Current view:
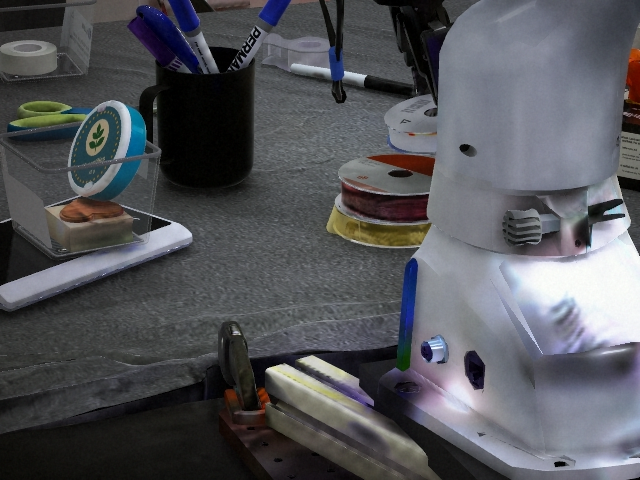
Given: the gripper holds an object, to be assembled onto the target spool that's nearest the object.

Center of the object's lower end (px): (439, 134)

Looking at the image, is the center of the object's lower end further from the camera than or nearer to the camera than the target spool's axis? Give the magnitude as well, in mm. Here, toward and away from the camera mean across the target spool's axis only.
Unclear from this view: somewhere between 7.0 mm nearer and 4.0 mm further. A closer look or another angle would help.
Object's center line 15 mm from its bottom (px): (436, 116)
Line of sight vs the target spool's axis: 71°
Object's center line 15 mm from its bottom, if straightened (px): (439, 116)
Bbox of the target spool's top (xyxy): [337, 153, 463, 193]
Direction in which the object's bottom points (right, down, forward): [0.15, 0.90, 0.40]
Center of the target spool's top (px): (400, 173)
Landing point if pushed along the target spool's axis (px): (438, 175)

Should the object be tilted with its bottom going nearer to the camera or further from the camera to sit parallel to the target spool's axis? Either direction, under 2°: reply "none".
Nearer

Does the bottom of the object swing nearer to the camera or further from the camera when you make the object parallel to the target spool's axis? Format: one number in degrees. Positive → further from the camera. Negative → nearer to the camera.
-4

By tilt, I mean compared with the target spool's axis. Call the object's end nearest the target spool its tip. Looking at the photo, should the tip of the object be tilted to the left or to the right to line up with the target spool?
To the left.

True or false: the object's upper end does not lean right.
true
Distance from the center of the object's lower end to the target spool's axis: 29.8 mm
